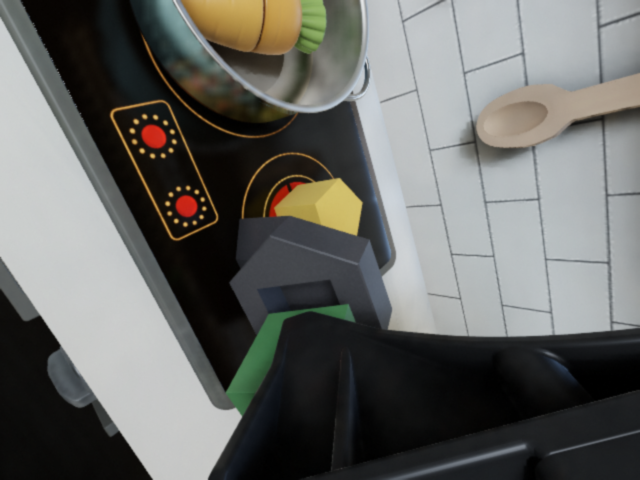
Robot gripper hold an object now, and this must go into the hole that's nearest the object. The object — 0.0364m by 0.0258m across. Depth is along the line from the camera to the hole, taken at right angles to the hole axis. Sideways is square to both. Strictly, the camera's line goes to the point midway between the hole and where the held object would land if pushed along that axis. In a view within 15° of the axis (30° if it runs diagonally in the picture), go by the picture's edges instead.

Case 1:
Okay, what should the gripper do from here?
Swing the object's tail end 5 deg left, pivoting on its leading end. Shift the object 10.6 mm left and 7.2 mm away from the camera. Then slide it straight in.
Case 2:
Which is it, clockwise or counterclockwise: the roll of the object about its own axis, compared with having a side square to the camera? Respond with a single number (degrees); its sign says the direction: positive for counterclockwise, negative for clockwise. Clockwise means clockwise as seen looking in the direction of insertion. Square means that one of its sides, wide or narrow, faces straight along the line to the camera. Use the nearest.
+35
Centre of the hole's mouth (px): [302, 310]
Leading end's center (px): [317, 332]
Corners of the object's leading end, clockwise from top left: [268, 313], [348, 303], [367, 351], [291, 356]
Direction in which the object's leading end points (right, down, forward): [0.25, -0.50, 0.83]
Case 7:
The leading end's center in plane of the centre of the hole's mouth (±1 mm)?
No
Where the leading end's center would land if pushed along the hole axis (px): [327, 311]
